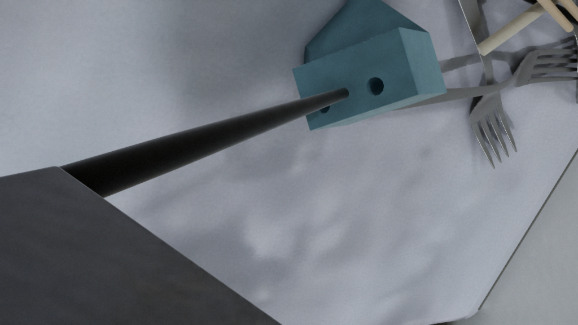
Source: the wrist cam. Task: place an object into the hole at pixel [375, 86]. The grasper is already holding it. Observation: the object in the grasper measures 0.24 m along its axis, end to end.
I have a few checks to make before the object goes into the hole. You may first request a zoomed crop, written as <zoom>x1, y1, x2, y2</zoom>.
<zoom>310, 20, 430, 140</zoom>
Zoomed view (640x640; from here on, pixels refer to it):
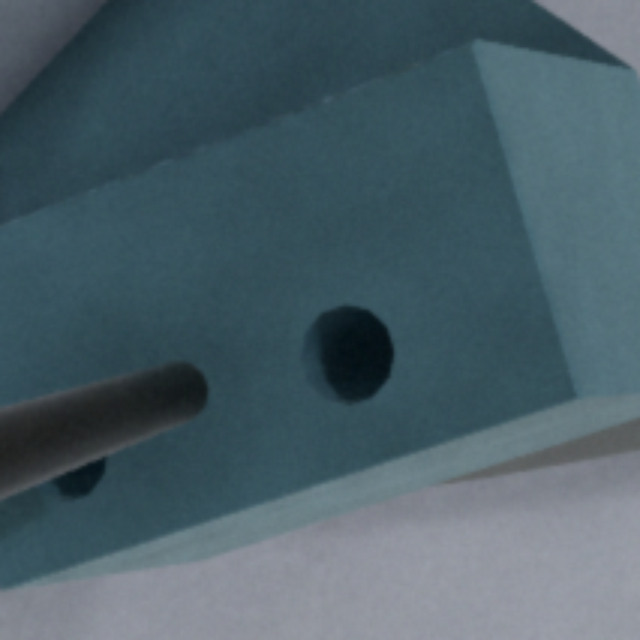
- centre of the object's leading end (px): [181, 390]
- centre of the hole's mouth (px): [347, 355]
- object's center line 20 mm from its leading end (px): [107, 416]
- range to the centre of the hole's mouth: 27.4 cm
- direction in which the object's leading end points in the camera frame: [0.32, -0.18, 0.93]
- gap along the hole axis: 11 mm
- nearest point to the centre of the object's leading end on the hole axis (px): [291, 356]
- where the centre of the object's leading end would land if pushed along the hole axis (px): [239, 387]
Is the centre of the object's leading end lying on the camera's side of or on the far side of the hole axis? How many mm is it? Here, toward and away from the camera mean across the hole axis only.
9 mm to the far side
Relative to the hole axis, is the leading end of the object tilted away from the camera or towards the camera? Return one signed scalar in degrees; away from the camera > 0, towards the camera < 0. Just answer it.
9.0
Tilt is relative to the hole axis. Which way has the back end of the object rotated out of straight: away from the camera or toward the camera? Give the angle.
Toward the camera, 9.0°
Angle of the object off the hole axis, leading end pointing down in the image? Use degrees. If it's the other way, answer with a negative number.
-4.1
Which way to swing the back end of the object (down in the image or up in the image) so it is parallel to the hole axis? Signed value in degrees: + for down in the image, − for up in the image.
-4.1
